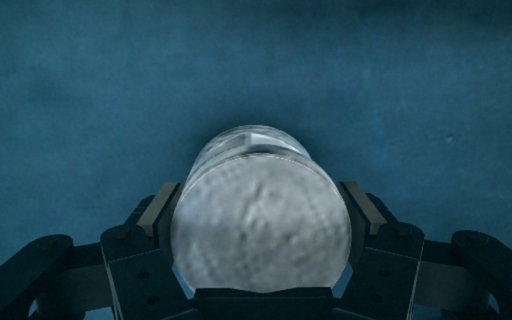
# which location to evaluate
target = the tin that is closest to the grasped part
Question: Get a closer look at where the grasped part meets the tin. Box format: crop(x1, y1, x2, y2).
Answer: crop(90, 40, 370, 320)
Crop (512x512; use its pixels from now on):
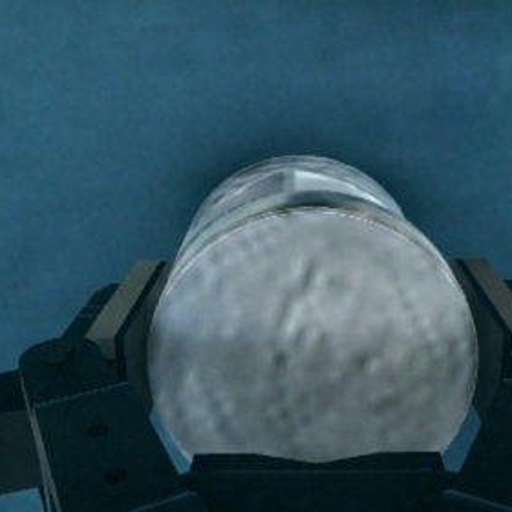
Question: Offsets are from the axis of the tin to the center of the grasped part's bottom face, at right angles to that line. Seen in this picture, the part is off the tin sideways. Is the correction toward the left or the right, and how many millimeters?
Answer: Toward the left, 2 mm
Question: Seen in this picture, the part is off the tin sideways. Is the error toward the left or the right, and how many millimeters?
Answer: Toward the right, 2 mm
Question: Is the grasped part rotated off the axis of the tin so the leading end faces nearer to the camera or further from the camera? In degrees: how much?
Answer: Further, 5°
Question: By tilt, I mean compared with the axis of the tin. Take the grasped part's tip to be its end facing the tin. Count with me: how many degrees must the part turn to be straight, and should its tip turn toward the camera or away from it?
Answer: 5 degrees, toward the camera.
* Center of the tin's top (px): (300, 328)
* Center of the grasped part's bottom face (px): (311, 342)
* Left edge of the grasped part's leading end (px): (156, 345)
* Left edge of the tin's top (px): (157, 332)
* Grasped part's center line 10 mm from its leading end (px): (312, 363)
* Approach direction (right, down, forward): [-0.01, -0.30, 0.96]
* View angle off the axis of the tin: 26°
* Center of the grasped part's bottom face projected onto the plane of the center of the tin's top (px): (311, 329)
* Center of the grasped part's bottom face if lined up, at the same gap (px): (300, 341)
